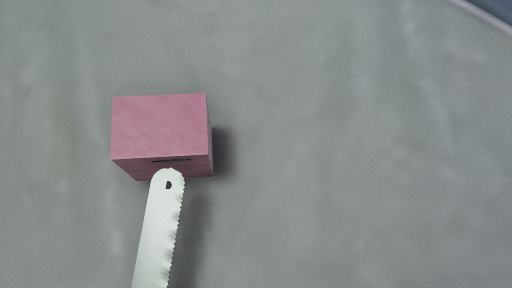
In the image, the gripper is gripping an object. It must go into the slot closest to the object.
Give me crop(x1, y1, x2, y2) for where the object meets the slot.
crop(80, 130, 230, 280)
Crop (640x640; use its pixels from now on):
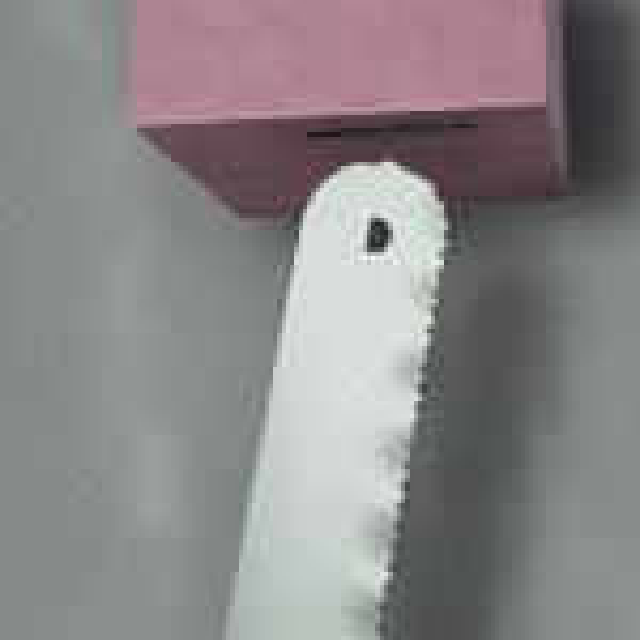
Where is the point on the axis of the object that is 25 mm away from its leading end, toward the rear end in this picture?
(331, 479)
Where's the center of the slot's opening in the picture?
(388, 129)
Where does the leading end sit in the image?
(388, 161)
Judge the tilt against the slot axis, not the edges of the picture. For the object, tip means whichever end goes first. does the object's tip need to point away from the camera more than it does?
yes
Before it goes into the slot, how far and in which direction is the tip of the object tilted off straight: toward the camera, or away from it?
8° toward the camera
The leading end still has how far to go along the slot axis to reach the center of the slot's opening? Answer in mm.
3 mm
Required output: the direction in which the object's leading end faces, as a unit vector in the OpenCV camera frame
[0.13, -0.97, 0.20]
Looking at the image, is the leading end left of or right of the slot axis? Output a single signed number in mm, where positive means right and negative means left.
0
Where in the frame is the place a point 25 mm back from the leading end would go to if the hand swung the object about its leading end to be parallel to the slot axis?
(390, 481)
